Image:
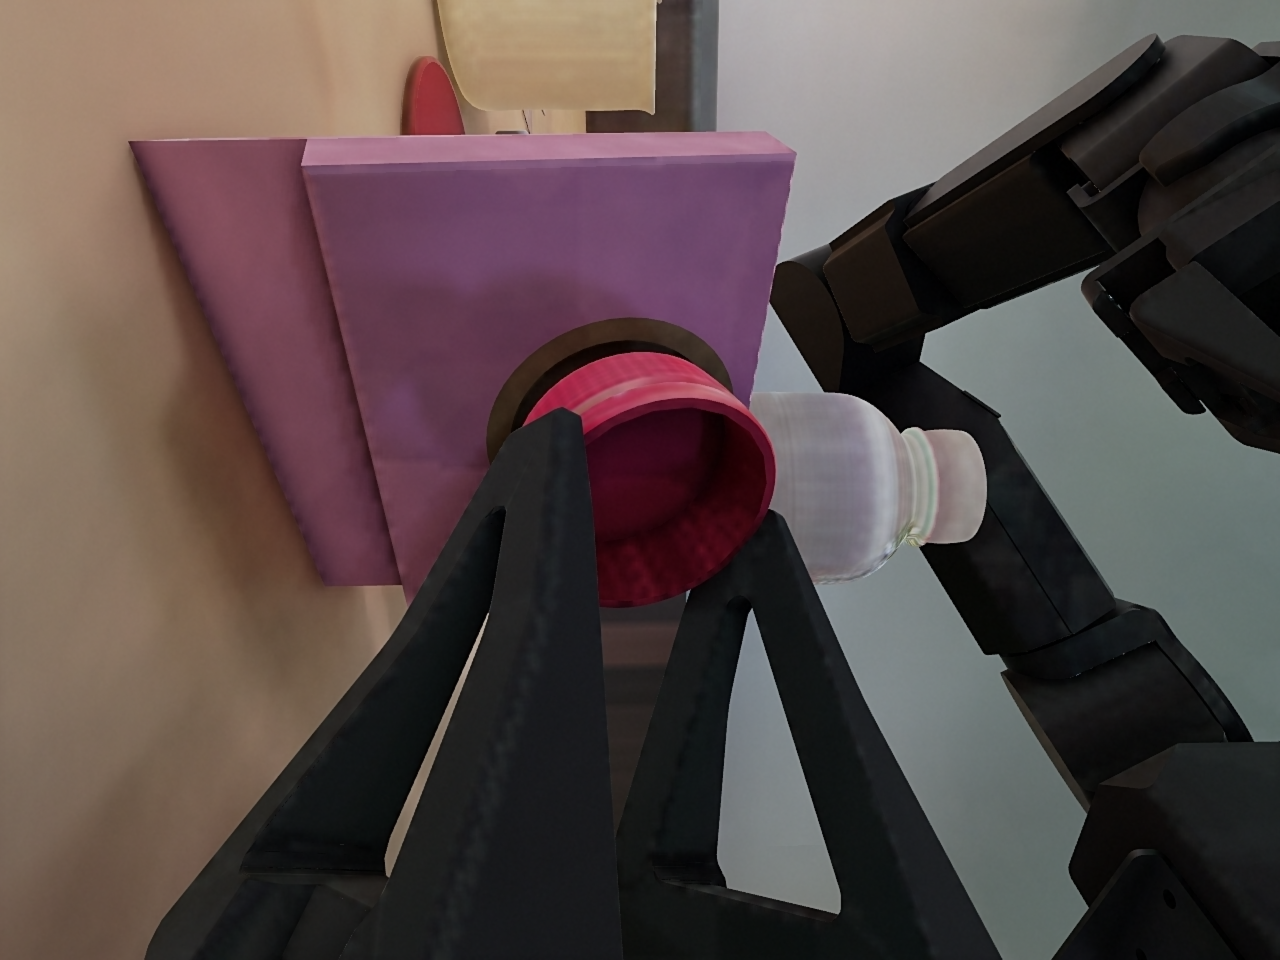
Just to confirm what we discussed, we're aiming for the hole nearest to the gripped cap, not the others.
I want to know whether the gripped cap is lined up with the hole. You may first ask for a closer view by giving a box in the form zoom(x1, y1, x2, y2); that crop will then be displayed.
zoom(350, 190, 860, 700)
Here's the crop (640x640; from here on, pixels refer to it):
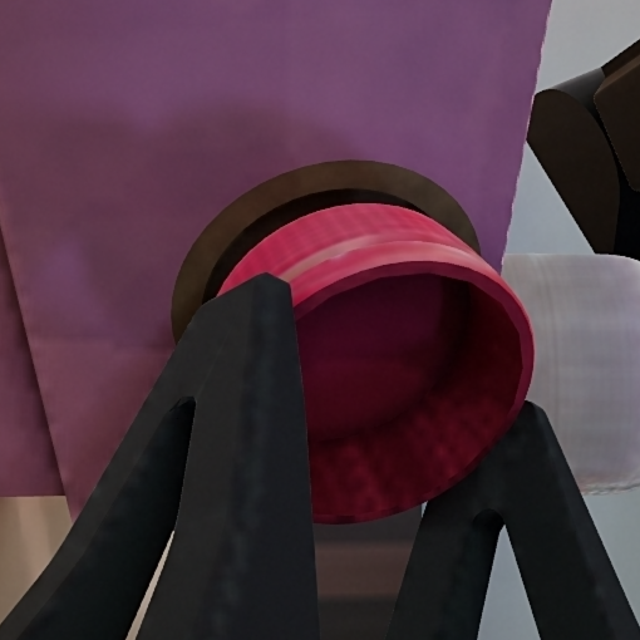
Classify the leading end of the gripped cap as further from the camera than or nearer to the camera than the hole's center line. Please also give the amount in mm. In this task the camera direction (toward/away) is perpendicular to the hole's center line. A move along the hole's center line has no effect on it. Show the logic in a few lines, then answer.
Leading end at (341, 327), hole at (332, 305)
Gap along the axis ≈ 18.0 mm
Pushed straight in, it lands at (311, 257)
Its miss has a component of 52.2 px nearer to the camera
Scale that way ≈ 5.04 px/mm
Offset = 52.2 / 5.04 = 10.4 mm
Answer: Nearer, 10.4 mm
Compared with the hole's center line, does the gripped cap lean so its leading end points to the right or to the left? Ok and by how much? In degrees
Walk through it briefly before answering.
Leading end at (341, 327)
10 mm back along its center line: (365, 369)
If it were straight, that would be at (360, 373)
The difference has a component of 6.0 px to the right
At about 7.63 px/mm, that's 6.0 / 7.63 = 0.8 mm
Its back end leans asin(0.8 / 10) = 5° that way, so its leading end points to the left
Answer: Left, 5°
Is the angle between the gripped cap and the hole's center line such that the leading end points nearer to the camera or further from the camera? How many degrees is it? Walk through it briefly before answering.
Leading end at (341, 327)
10 mm back along its center line: (365, 369)
If it were straight, that would be at (360, 373)
The difference has a component of 2.0 px nearer to the camera
At about 5.49 px/mm, that's 2.0 / 5.49 = 0.4 mm
Its back end leans asin(0.4 / 10) = 2° that way, so its leading end points further from the camera
Answer: Further, 2°
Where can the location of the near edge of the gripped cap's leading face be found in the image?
(293, 214)
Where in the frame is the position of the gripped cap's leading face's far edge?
(380, 419)
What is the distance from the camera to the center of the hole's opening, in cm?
14.4 cm
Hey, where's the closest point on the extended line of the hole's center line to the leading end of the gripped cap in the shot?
(362, 376)
